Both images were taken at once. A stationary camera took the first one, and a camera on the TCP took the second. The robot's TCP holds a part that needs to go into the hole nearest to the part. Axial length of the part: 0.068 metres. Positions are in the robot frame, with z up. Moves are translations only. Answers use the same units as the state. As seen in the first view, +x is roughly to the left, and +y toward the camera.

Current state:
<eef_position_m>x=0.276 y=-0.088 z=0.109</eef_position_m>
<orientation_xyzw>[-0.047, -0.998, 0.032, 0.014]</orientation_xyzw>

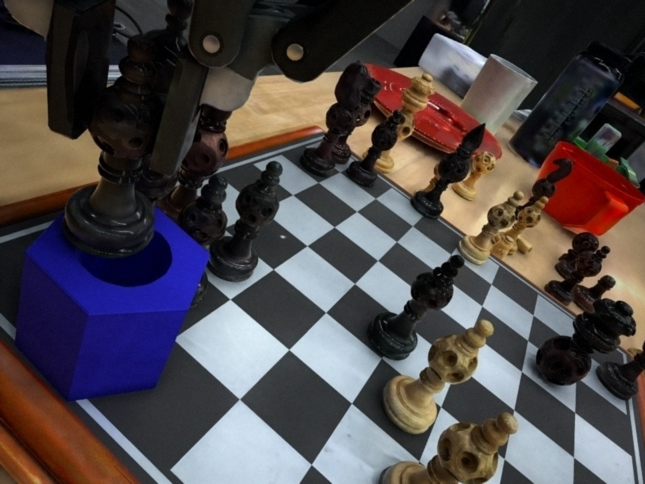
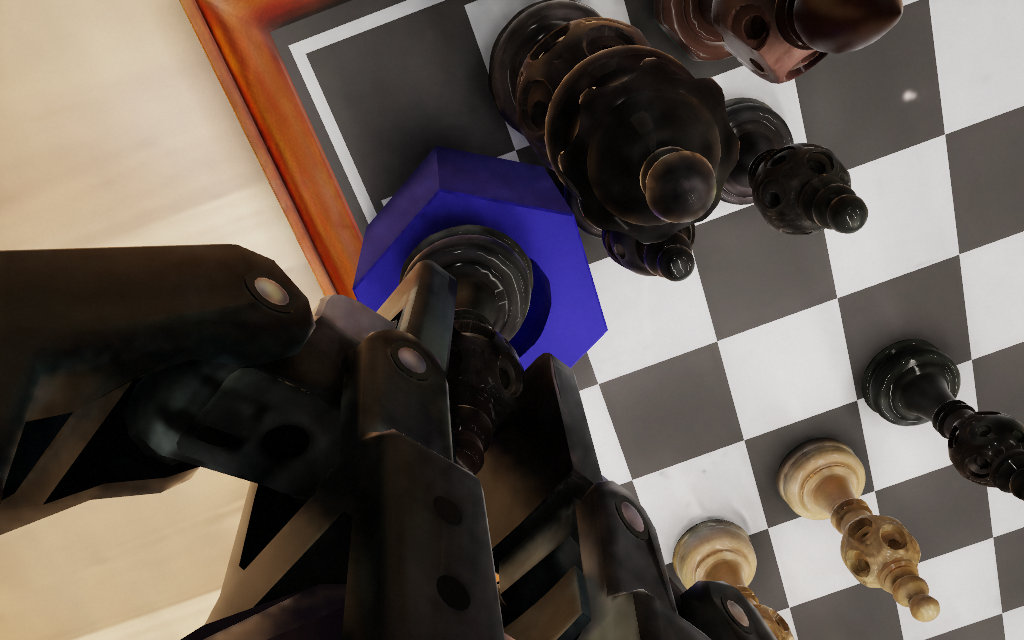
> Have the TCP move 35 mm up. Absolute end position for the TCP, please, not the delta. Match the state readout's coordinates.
x=0.276 y=-0.088 z=0.144
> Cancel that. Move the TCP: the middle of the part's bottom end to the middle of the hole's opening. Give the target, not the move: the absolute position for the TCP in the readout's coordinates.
x=0.268 y=-0.084 z=0.104
